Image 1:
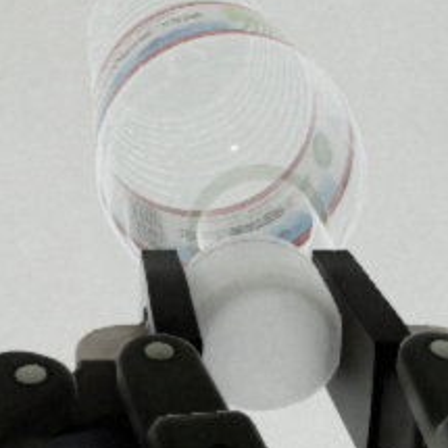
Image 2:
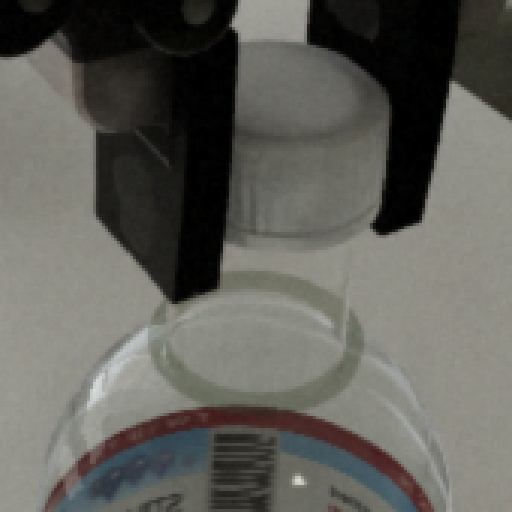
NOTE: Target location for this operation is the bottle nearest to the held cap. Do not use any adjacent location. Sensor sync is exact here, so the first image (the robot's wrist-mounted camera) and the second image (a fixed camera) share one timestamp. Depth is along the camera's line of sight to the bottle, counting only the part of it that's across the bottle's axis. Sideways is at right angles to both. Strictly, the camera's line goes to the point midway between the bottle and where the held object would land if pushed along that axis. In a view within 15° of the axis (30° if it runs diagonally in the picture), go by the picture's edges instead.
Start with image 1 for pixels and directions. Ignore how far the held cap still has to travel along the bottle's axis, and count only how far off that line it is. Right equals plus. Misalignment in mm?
-6.9 mm

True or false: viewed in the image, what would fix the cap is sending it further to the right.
True

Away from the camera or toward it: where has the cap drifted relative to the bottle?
Away from it

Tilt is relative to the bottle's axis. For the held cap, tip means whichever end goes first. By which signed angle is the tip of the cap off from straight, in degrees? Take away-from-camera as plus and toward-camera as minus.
+2.7°
